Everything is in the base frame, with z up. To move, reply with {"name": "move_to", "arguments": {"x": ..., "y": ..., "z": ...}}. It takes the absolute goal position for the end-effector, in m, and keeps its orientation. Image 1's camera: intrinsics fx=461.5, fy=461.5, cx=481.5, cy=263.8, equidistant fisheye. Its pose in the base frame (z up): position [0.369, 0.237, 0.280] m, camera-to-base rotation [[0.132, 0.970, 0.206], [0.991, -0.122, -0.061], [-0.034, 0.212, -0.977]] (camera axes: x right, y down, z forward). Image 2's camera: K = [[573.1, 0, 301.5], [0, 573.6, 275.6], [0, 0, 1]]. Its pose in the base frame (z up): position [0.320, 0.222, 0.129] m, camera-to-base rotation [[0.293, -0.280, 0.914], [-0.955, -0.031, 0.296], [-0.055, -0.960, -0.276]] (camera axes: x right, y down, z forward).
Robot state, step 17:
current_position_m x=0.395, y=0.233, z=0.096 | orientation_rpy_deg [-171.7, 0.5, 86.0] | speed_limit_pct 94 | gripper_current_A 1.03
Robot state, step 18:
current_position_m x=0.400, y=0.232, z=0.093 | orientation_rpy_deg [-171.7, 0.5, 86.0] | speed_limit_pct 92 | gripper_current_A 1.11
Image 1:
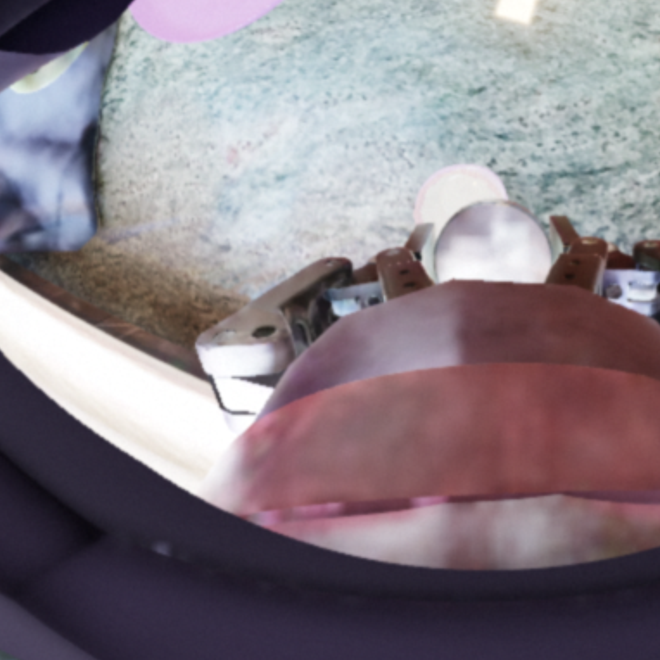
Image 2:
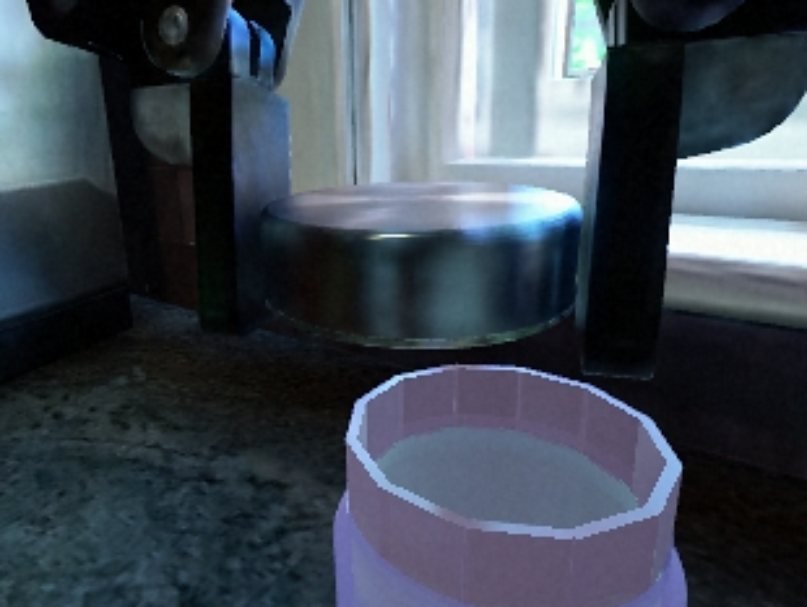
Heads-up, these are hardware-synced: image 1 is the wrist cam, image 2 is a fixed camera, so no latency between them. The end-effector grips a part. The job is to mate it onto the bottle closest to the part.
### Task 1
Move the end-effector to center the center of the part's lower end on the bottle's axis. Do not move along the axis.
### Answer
{"name": "move_to", "arguments": {"x": 0.384, "y": 0.219, "z": 0.093}}

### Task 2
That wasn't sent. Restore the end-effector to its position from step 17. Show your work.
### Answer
Now at x=0.400, y=0.232, z=0.093
Move by x=-0.005, y=0.001, z=0.003
x: 0.400 - 0.005 = 0.395
y: 0.232 + 0.001 = 0.233
z: 0.093 + 0.003 = 0.096
Final answer: {"name": "move_to", "arguments": {"x": 0.395, "y": 0.233, "z": 0.096}}
